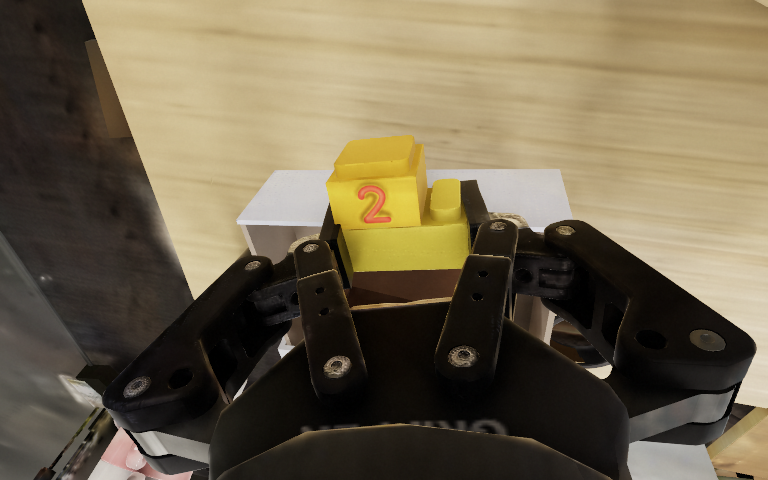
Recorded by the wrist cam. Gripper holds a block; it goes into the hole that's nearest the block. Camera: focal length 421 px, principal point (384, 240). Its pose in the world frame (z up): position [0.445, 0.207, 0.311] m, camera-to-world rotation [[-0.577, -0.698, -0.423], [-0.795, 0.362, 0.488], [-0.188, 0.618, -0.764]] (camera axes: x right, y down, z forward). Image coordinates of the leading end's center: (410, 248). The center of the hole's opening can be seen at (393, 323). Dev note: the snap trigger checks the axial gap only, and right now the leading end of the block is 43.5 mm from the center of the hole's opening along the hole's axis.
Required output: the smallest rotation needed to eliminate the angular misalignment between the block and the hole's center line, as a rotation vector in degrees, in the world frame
[-4, -4, -18]

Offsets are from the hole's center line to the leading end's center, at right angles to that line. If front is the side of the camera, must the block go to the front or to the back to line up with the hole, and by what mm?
To the front, 5 mm.

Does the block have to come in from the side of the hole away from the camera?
Yes

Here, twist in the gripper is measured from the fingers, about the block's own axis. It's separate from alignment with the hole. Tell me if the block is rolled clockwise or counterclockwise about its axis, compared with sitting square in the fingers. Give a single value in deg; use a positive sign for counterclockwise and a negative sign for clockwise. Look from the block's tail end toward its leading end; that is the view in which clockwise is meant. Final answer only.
-7

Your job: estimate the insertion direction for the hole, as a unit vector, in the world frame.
[-0.71, 0.70, 0.00]

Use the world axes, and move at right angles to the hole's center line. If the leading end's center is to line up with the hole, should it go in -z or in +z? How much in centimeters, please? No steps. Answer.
0.5 cm +z

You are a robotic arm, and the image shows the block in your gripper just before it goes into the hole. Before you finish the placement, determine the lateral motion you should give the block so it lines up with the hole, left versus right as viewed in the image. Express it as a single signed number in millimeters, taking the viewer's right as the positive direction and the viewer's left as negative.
+1 mm

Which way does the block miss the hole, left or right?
left

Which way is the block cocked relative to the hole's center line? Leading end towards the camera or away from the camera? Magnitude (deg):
6° towards

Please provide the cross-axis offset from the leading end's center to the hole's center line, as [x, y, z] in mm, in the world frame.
[-0.6, -0.6, 4.8]

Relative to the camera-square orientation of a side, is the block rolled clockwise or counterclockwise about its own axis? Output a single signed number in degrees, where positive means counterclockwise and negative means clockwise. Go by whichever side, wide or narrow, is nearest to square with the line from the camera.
-10

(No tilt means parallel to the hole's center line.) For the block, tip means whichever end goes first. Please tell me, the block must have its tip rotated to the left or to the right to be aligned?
To the left.
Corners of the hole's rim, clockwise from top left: (349, 285), (447, 308), (442, 367), (331, 340)
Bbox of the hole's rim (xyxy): [331, 285, 447, 367]
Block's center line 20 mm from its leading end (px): (404, 204)
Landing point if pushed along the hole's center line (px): (393, 315)
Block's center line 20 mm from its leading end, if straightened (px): (420, 209)
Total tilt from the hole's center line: 19°
